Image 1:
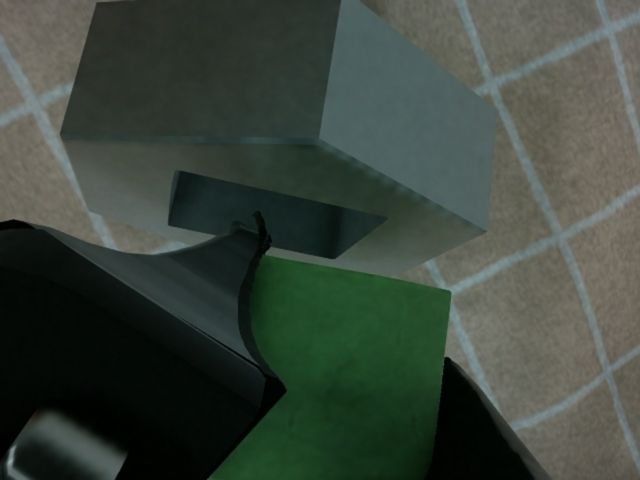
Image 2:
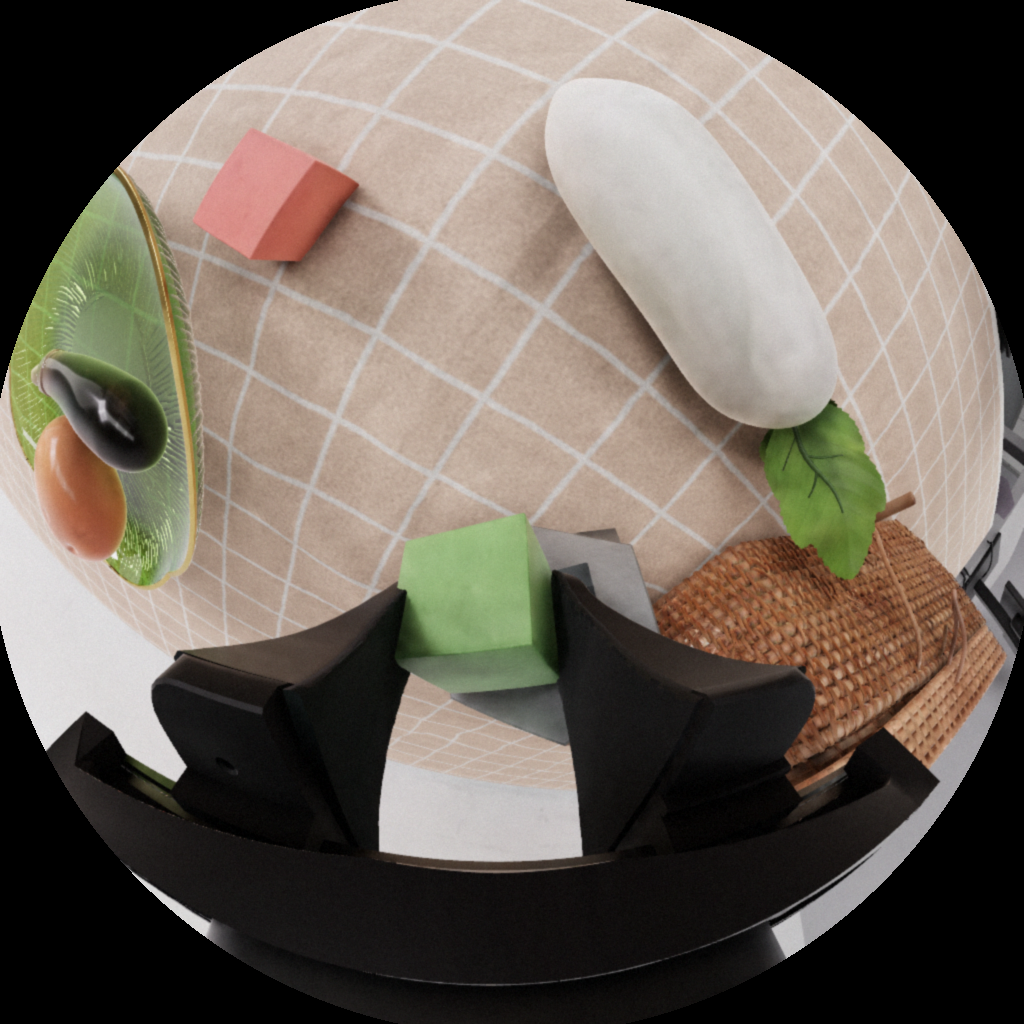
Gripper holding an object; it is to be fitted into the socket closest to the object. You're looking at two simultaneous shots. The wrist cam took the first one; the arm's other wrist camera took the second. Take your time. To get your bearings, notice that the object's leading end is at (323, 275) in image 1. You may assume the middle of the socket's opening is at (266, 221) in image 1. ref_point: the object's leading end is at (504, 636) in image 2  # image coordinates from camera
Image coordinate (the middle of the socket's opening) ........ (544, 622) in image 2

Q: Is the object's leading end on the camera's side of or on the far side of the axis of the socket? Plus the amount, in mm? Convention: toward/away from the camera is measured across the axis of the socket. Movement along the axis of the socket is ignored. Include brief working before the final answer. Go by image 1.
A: Image 1: leading end at (323, 275), socket at (266, 221)
Image 2: leading end at (504, 636), socket at (544, 622)
Let g be the gap along the axis, d the offset away from image 1's camera, and s the offset to the right in image 1
s ≈ 11.9 mm
In image 1 it looks 7.8 mm out along the axis: 0.96 g + 0.28 d - 0.01 s = 7.8
In image 2 it looks 3.3 mm out along the axis: 0.37 g + 0.9 d + 0.23 s = 3.3
Solving: g = 9.2 mm, d = -3.1 mm
Answer: 3.1 mm to the camera's side
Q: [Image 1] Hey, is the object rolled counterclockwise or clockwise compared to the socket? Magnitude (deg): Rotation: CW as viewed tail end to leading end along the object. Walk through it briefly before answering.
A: Across its leading end, its midline runs from (228, 257) to (410, 292)
Matched to the socket, that would run from (228, 258) to (412, 292)
So it's rolled about 3° clockwise
Answer: 3° clockwise
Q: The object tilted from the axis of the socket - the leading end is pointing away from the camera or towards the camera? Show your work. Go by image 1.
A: If it were straight, the object would be seen about 78° from end-on
It's seen about 82° from end-on
Its tail end leans 82 - 78 = 4° away from the camera, so its leading end points towards the camera
Answer: towards
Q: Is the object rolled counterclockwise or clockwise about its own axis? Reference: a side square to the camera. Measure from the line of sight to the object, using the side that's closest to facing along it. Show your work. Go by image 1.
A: Across its leading end, its midline runs from (228, 257) to (410, 292)
Square to the camera, that would run from (228, 261) to (418, 290)
So it's rolled about 16° clockwise
Answer: clockwise
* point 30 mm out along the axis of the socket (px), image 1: (237, 382)
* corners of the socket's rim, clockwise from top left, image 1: (171, 168), (390, 217), (334, 259), (167, 225)
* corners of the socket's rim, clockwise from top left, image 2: (487, 586), (587, 561), (611, 662), (496, 685)
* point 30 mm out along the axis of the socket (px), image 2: (519, 587)
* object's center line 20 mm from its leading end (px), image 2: (479, 610)
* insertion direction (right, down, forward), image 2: [0.29, 0.57, 0.77]
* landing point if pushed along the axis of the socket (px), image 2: (513, 644)
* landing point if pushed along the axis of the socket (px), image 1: (330, 227)
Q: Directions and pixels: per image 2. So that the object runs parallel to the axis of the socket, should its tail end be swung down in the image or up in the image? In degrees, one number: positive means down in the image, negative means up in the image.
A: +4
